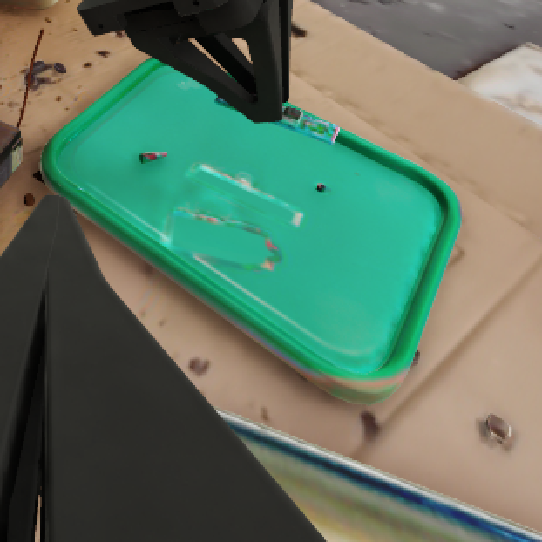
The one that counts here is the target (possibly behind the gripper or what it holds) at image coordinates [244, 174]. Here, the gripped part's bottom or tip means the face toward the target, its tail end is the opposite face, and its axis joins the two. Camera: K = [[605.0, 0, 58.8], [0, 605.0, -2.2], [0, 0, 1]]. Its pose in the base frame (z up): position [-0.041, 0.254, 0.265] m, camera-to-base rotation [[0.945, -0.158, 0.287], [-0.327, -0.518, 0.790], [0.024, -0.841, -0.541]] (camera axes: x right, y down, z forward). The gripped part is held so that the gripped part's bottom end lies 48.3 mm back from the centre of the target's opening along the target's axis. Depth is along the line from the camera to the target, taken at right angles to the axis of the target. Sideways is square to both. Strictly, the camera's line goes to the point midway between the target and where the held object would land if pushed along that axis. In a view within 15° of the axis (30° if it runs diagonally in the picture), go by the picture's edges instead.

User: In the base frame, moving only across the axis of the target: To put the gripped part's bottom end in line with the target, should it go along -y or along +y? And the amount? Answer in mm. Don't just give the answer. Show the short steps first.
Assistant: Move right ≈ -6.3 mm, along [0.70, -0.71, 0.00]
Move farther from the camera ≈ 2.9 mm, along [0.71, 0.70, 0.00]
y: -6.3 × -0.71 + 2.9 × 0.7 = 6.5 mm
Answer: +y, 6.5 mm
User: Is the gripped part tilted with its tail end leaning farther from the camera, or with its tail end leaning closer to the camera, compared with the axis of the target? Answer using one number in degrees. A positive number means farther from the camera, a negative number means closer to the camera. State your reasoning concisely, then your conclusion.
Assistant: If it were straight, the gripped part would be seen about 50° from end-on
It's seen about 46° from end-on
Its tail end leans 50 - 46 = 4° closer to the camera, so its bottom points farther from the camera
Answer: -4
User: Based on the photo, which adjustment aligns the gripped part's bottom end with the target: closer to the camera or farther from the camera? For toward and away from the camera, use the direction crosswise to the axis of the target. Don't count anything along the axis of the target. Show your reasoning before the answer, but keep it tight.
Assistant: Bottom at x=274, y=115, target at x=244, y=174
Gap along the axis ≈ 48.3 mm
Pushed straight in, it lands at x=254, y=182
Its miss has a component of 4.0 px closer to the camera
Scale that way ≈ 1.37 px/mm
Offset = 4.0 / 1.37 = 2.9 mm
Answer: farther
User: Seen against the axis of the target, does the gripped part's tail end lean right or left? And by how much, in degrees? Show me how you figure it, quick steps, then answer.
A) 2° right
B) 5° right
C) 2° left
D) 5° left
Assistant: Bottom at x=274, y=115
10 mm back along its center line: x=276, y=101
If it were straight, that would be at x=278, y=100
The difference has a component of 2.0 px left
At about 2.24 px/mm, that's 2.0 / 2.24 = 0.9 mm
Its tail end leans asin(0.9 / 10) = 5° that way, so its bottom points right
Answer: D
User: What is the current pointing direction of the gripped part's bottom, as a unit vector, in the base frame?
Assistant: [0.12, -0.01, -0.99]
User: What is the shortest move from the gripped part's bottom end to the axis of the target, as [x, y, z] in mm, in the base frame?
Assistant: [-2.3, 6.5, 0.0]
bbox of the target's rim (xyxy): [38, 50, 456, 395]
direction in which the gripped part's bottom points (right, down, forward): [0.09, 0.82, 0.56]
